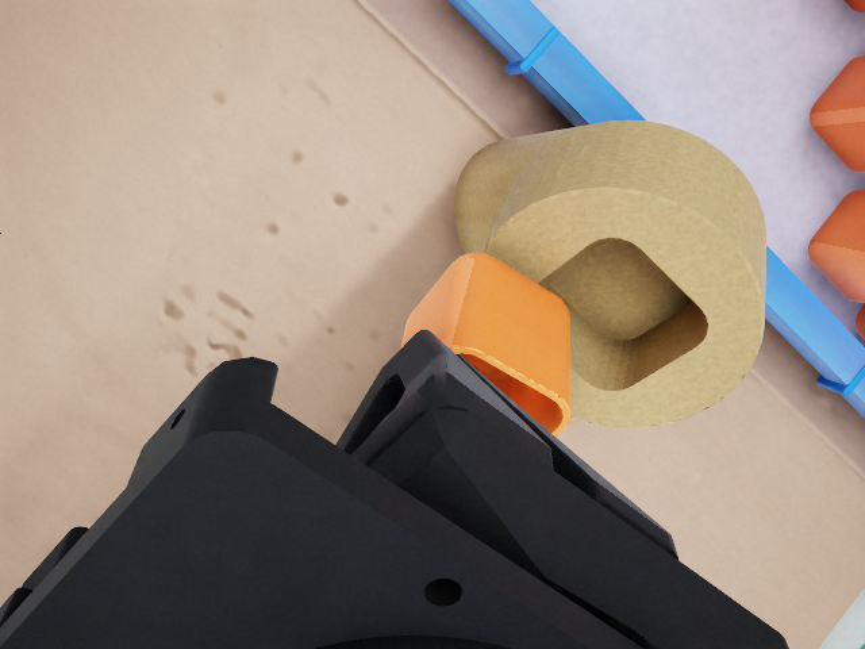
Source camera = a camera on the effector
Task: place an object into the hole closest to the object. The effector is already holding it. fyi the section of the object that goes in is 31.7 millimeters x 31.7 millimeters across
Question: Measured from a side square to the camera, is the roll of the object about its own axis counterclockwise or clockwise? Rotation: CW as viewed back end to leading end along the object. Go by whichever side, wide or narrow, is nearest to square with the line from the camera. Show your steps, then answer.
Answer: Across its leading end, its midline runs from (432, 285) to (541, 348)
Square to the camera, that would run from (422, 309) to (553, 325)
So it's rolled about 29° clockwise
Answer: clockwise
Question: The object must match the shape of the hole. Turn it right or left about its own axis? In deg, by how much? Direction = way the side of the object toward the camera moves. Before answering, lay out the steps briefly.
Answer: Across its leading end, its midline runs from (432, 285) to (541, 348)
Matched to the hole, that would run from (438, 278) to (535, 354)
So it's rolled about 9° left
Answer: 9° right
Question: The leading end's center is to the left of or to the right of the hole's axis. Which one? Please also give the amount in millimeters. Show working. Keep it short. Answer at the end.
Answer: Leading end at (487, 317), hole at (611, 318)
Gap along the axis ≈ 3.4 mm
Pushed straight in, it lands at (491, 309)
Its miss has a component of 117.1 px left
Scale that way ≈ 4.3 px/mm
Offset = 117.1 / 4.3 = 27.2 mm
Answer: 27.2 mm left
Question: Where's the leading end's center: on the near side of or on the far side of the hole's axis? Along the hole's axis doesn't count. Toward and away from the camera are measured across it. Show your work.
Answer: Leading end at (487, 317), hole at (611, 318)
Gap along the axis ≈ 3.4 mm
Pushed straight in, it lands at (491, 309)
Its miss has a component of 27.5 px to the far side
Scale that way ≈ 3.44 px/mm
Offset = 27.5 / 3.44 = 8.0 mm
Answer: far side
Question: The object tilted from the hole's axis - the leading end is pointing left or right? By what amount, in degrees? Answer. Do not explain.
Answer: 9° left
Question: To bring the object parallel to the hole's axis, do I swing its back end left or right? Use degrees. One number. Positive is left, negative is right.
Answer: 9
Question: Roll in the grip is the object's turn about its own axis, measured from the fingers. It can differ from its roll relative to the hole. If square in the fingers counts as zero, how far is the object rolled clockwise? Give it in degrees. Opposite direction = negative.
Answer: -8
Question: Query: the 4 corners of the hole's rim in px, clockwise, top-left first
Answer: (505, 307), (616, 224), (723, 330), (606, 401)
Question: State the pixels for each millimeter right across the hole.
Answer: 4.4
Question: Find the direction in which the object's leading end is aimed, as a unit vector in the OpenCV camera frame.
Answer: [0.12, -0.61, 0.78]
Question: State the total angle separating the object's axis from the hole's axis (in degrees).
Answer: 10
